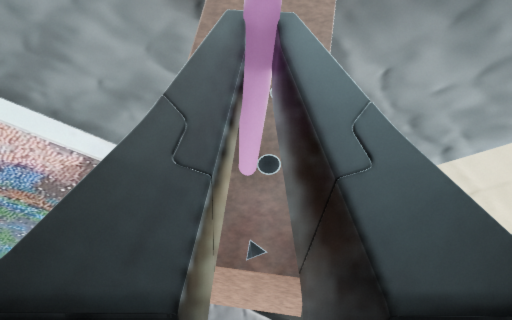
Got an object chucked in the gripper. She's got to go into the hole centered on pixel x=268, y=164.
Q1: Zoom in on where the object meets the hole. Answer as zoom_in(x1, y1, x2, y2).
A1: zoom_in(180, 70, 340, 230)
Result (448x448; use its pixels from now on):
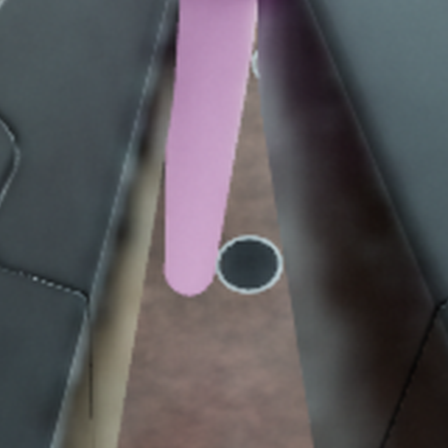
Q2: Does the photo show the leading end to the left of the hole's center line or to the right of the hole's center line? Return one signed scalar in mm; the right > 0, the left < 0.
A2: -7
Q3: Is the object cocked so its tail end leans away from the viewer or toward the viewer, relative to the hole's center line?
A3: toward
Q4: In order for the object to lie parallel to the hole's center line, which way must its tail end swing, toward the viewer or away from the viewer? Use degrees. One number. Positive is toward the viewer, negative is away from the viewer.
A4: -2
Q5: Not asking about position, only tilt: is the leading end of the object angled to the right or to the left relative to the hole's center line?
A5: left
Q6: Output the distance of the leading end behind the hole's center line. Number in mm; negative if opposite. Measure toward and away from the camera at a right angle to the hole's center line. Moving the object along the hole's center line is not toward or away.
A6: -9
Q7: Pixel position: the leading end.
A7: (188, 276)
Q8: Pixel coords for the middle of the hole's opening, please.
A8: (249, 264)
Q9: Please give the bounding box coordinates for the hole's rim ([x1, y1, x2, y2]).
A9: [219, 239, 278, 289]
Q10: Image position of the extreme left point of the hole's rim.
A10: (218, 266)
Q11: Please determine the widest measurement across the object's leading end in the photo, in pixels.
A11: 49 px
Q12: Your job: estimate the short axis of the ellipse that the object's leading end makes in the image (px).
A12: 43 px
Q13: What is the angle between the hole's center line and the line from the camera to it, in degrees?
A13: 31°
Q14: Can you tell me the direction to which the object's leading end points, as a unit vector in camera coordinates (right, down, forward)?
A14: [-0.06, 0.49, 0.87]
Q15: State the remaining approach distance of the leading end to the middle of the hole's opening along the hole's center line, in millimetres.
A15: 13 mm
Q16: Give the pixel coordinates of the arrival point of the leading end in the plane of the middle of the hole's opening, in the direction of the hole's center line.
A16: (195, 332)
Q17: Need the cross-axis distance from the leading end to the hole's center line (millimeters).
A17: 11 mm
